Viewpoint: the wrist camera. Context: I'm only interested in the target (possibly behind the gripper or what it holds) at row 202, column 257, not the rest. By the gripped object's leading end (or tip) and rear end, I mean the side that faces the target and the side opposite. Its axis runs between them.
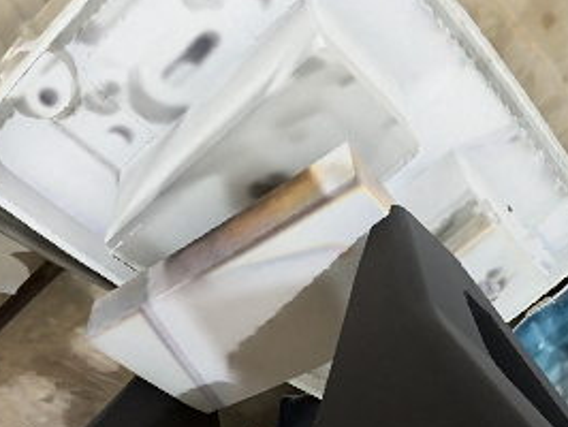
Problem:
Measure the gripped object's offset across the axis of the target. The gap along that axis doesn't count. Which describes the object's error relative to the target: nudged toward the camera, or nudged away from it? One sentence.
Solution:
It's nudged away from the camera.

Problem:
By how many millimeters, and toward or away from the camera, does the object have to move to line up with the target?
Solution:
10 mm toward the camera.

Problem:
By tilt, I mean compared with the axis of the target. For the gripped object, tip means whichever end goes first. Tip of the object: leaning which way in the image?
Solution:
Right

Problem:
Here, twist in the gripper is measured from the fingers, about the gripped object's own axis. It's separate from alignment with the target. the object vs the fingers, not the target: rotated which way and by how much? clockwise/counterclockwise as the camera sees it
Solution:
clockwise, 6°

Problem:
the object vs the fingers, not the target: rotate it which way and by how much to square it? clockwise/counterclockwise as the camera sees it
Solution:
counterclockwise, 6°

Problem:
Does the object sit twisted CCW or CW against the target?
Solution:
It sits twisted 6° CW.
